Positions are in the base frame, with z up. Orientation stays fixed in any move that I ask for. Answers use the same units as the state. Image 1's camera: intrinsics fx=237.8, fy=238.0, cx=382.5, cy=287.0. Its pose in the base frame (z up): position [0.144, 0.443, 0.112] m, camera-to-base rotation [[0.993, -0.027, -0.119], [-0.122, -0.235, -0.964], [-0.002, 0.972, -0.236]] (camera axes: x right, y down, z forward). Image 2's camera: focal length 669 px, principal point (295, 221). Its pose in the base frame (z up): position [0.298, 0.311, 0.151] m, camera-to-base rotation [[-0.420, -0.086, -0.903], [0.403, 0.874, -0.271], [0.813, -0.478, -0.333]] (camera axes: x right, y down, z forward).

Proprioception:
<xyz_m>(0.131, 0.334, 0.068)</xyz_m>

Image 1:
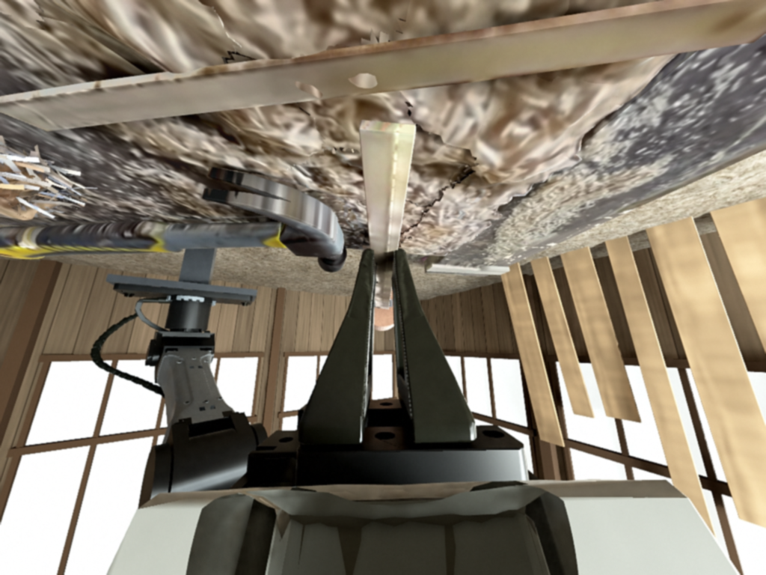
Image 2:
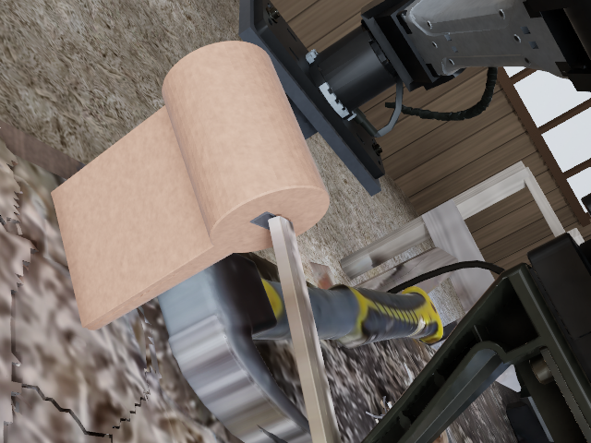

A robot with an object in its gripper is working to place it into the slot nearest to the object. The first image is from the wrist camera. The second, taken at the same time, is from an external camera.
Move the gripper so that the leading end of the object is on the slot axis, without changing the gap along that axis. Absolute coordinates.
(0.131, 0.334, 0.065)
